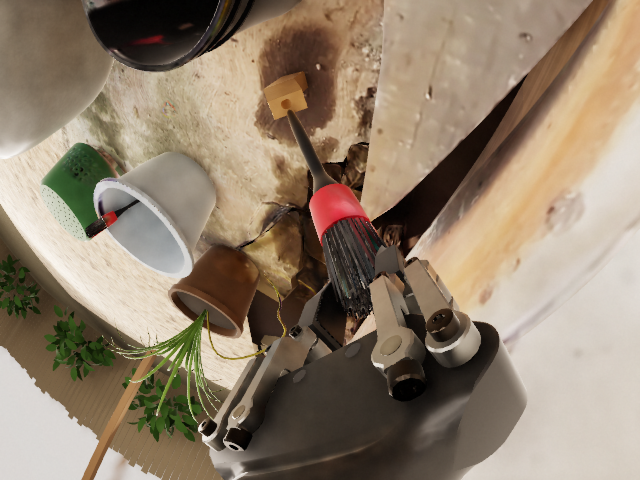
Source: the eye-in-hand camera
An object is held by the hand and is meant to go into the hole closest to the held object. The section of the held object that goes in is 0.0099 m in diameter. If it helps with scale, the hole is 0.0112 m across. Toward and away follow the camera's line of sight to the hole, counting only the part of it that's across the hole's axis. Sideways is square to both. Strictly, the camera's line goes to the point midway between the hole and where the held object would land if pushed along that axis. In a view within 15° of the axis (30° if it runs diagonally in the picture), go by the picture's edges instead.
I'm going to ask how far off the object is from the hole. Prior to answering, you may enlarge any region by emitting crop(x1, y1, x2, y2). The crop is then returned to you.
crop(230, 70, 330, 170)
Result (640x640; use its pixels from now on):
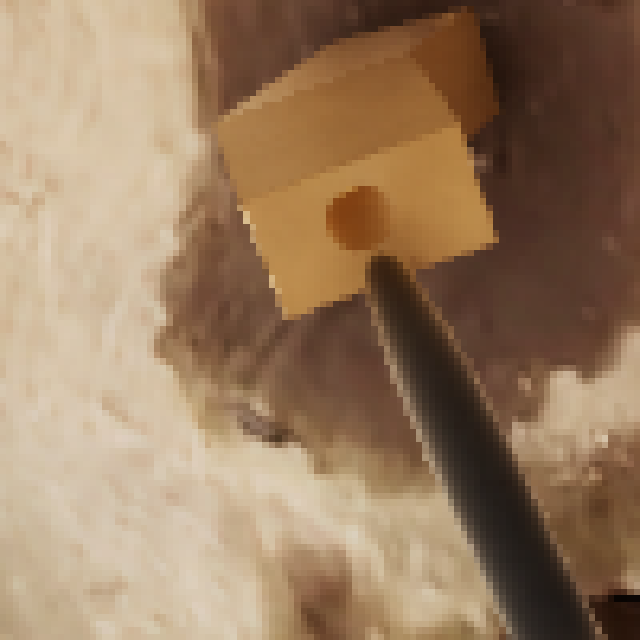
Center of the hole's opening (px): [360, 218]
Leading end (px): [379, 263]
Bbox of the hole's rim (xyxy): [325, 185, 395, 250]
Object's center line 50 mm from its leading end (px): [449, 408]
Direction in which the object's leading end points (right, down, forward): [-0.27, -0.74, 0.62]
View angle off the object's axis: 27°
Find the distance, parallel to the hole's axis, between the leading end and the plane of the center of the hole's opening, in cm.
Unclear from this far: probably 0.00 to 1.80 cm. A closer look would settle it.
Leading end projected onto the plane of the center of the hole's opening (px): [376, 255]
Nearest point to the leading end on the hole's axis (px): [364, 225]
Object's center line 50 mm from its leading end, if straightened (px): [441, 389]
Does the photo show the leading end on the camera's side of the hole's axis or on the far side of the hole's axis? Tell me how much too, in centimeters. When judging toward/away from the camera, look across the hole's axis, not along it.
Far side, 0.72 cm
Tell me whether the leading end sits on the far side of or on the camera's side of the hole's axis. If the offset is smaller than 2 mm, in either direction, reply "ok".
Far side
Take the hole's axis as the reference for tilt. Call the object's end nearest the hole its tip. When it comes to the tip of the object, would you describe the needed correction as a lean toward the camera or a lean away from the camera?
Away
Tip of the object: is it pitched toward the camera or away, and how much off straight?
Toward, 4°
